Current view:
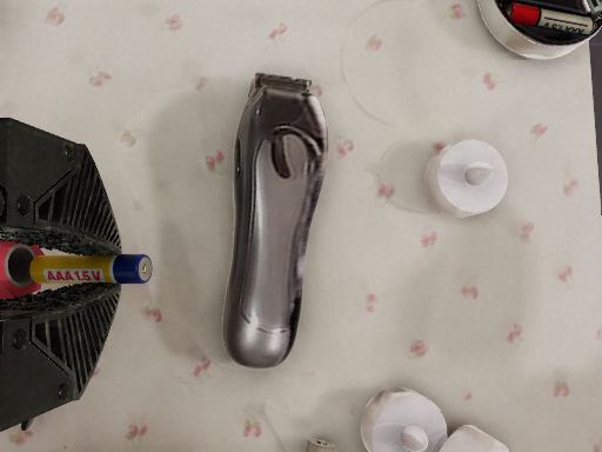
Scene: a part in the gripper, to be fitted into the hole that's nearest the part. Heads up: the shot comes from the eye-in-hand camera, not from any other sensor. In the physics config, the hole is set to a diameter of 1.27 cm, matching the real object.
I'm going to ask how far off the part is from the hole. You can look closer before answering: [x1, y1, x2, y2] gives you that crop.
[0, 200, 170, 370]
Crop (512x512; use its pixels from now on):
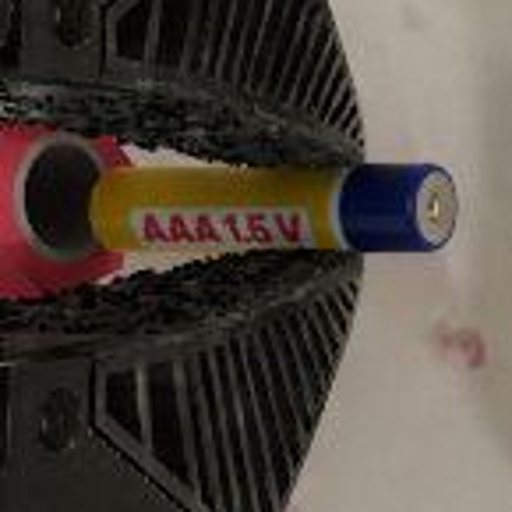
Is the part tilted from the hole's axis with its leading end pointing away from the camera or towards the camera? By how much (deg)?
0°
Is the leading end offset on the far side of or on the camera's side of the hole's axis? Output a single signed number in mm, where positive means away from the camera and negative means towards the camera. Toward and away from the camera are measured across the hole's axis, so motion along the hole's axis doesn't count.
3.7
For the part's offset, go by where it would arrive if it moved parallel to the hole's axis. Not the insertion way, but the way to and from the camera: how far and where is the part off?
3.7 mm too far from the camera
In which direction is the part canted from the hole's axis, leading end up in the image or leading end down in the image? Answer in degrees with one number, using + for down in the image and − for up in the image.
-3
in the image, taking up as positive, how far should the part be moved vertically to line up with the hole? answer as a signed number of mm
+1.9 mm
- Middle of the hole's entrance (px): (65, 197)
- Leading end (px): (116, 209)
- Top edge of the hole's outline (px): (62, 143)
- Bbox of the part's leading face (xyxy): [84, 166, 146, 252]
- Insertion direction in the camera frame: [-0.96, 0.09, 0.28]
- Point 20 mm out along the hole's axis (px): (207, 185)
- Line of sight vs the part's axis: 49°
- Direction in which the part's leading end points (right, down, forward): [-0.96, 0.03, 0.29]
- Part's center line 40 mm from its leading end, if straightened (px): (408, 186)
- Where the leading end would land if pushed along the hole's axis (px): (89, 211)
